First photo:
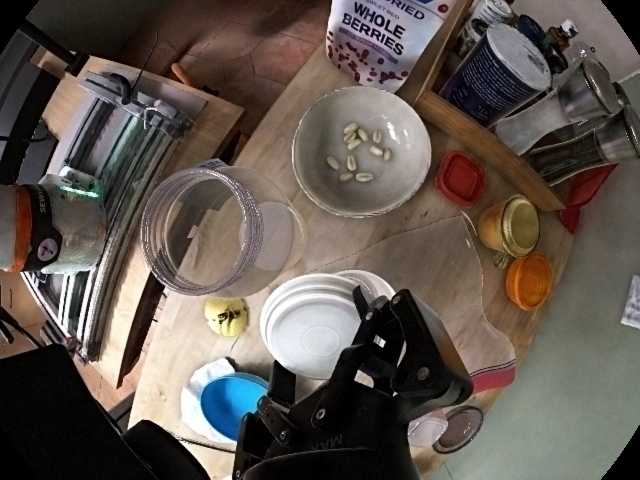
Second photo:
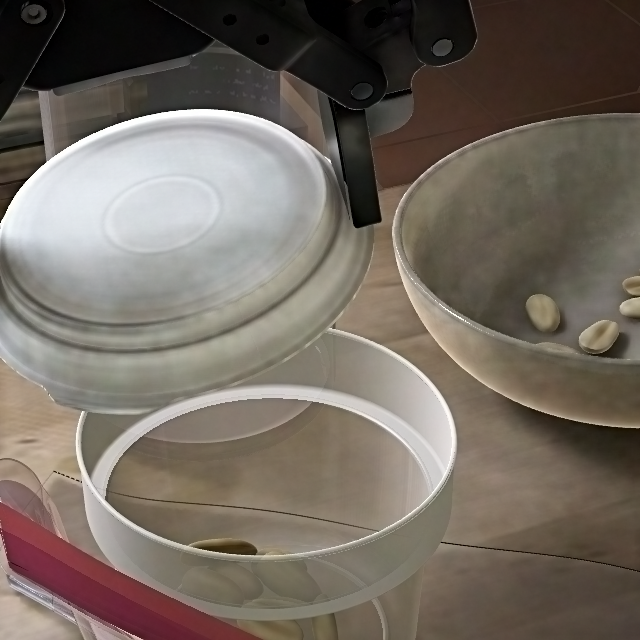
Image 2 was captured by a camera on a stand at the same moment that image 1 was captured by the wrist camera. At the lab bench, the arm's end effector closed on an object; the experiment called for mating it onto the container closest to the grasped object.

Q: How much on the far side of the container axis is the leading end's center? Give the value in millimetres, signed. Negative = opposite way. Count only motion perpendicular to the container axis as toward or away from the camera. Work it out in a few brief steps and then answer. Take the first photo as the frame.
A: The first photo: leading end at (322, 332), container at (353, 319)
The second photo: leading end at (173, 263), container at (265, 429)
Let g be the gap along the axis, d the offset away from the first photo's camera, and s the offset to the right in the first photo
s ≈ -27.7 mm
In the first photo it looks 1.0 mm out along the axis: 0.32 g + 0.93 d + 0.17 s = 1.0
In the second photo it looks 40.0 mm out along the axis: 0.79 g - 0.53 d - 0.29 s = 40.0
Solving: g = 36.2 mm, d = -6.3 mm
So: -6.3
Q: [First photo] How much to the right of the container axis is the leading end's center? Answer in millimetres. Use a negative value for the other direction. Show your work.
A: Leading end at (322, 332), container at (353, 319)
Gap along the axis ≈ 36.0 mm
Pushed straight on, it lands at (322, 318)
Its miss has a component of 30.3 px to the left
Scale that way ≈ 1.1 px/mm
Offset = 30.3 / 1.1 = 27.5 mm
So: -27.5
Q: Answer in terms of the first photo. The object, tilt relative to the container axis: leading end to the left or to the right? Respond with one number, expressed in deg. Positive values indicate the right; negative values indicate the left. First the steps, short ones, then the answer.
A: Leading end at (322, 332)
10 mm back along its center line: (321, 339)
If it were straight, that would be at (322, 337)
The difference has a component of 0.9 px to the left
At about 1.35 px/mm, that's 0.9 / 1.35 = 0.7 mm
Its rear end leans asin(0.7 / 10) = 4° that way, so its leading end points to the right
So: +4
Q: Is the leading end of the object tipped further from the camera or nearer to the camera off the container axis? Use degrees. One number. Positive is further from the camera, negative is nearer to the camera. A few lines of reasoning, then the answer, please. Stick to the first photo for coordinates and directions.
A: If it were straight, the object would be seen about 20° from end-on
It's seen about 33° from end-on
Its rear end leans 33 - 20 = 13° further from the camera, so its leading end points nearer to the camera
So: -13
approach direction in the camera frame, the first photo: [0.02, 0.01, 1.00]
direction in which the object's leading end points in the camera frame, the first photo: [0.04, -0.21, 0.98]
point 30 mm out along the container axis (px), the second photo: (263, 327)
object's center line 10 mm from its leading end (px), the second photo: (164, 232)
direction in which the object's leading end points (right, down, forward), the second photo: [0.16, 0.72, 0.68]
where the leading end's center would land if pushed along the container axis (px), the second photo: (179, 386)
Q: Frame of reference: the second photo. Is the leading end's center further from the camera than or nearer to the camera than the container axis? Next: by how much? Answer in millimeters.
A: 19.3 mm further
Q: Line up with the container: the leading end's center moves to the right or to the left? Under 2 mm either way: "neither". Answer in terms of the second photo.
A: right
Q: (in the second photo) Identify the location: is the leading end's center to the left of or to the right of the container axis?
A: left
